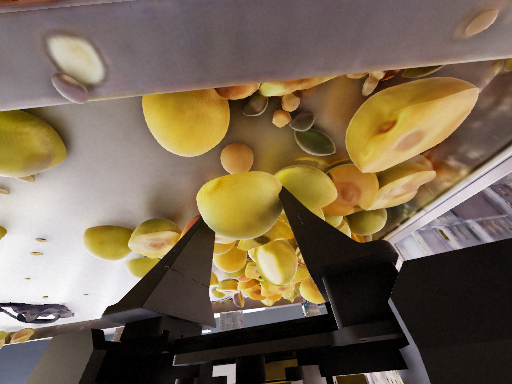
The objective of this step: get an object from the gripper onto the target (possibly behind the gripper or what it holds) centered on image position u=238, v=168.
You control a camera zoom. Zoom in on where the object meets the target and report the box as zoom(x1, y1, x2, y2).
zoom(180, 150, 300, 270)
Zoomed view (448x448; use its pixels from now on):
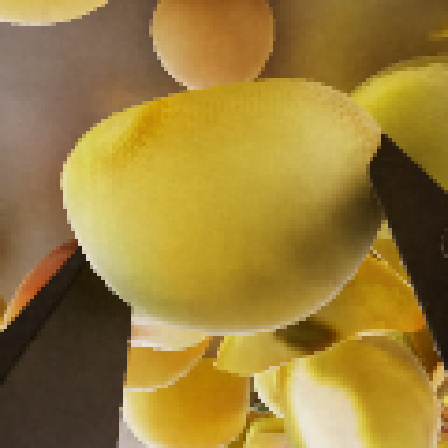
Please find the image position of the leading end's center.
(227, 178)
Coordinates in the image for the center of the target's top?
(217, 70)
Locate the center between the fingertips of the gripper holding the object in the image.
(240, 194)
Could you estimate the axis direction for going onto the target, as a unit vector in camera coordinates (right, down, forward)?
[-0.13, -0.79, 0.60]
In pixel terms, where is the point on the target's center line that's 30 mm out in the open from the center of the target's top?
(227, 172)
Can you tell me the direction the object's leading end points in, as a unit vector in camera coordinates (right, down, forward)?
[-0.14, -0.79, 0.60]
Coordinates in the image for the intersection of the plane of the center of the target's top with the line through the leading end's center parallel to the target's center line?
(216, 60)
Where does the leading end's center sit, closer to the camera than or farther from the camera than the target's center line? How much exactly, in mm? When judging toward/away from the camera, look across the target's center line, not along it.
Closer, 3.4 mm
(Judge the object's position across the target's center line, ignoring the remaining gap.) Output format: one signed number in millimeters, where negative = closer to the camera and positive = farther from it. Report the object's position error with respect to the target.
-3.4
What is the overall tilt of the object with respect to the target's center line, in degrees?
1 deg
